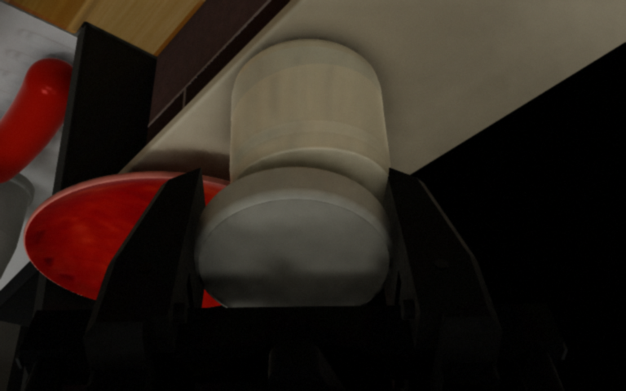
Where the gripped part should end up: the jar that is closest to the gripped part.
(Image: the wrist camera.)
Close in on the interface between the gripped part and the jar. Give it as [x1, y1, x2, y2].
[120, 10, 490, 380]
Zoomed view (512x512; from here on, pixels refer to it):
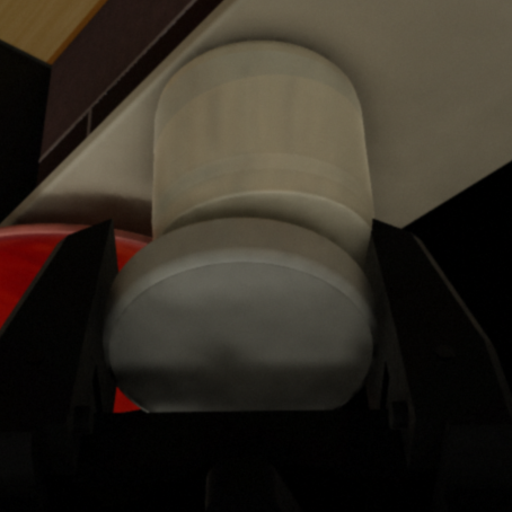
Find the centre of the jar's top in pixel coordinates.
[265, 260]
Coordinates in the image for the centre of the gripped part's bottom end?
[241, 317]
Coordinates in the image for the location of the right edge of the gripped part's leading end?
[374, 313]
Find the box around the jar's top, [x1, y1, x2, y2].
[154, 193, 377, 315]
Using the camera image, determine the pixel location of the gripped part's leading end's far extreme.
[245, 400]
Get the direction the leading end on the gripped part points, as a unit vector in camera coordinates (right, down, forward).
[-0.03, -0.68, 0.73]
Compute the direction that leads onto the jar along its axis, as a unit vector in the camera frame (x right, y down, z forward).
[-0.04, -0.84, 0.55]
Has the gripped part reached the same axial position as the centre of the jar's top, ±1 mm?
no
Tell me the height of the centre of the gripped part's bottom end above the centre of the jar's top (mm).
10.9 mm
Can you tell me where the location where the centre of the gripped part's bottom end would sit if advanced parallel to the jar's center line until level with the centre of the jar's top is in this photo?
[239, 263]
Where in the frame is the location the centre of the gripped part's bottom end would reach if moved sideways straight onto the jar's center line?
[267, 315]
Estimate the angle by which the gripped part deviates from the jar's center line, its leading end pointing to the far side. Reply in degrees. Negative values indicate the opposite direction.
14
